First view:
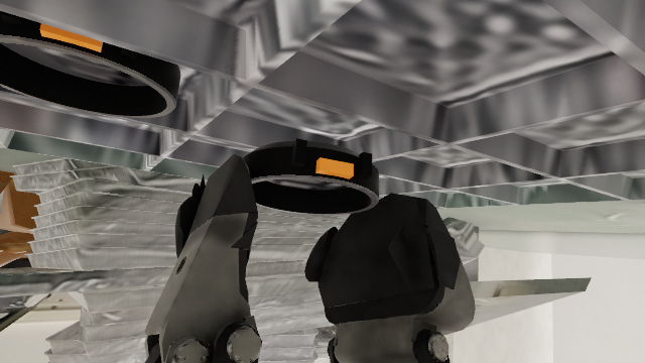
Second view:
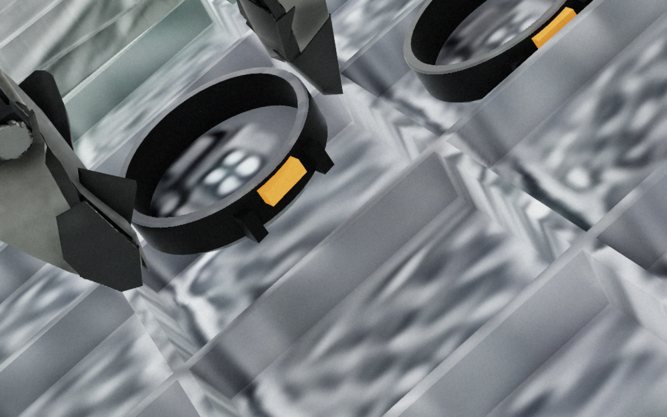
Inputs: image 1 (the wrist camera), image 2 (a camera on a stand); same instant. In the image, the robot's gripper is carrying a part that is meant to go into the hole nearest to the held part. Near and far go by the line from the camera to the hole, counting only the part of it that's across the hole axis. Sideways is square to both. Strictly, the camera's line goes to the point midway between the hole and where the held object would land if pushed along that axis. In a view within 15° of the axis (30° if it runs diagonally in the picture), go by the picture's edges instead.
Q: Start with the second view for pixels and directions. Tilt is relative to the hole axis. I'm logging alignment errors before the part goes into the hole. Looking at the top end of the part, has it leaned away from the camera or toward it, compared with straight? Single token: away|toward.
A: toward
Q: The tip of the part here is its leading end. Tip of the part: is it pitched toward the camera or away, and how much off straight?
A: Away, 7°
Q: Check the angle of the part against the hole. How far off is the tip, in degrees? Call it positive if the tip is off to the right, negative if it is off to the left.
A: -4°
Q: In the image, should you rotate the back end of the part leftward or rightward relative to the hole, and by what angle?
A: Leftward, 4°
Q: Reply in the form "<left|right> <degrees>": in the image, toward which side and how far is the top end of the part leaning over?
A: right 4
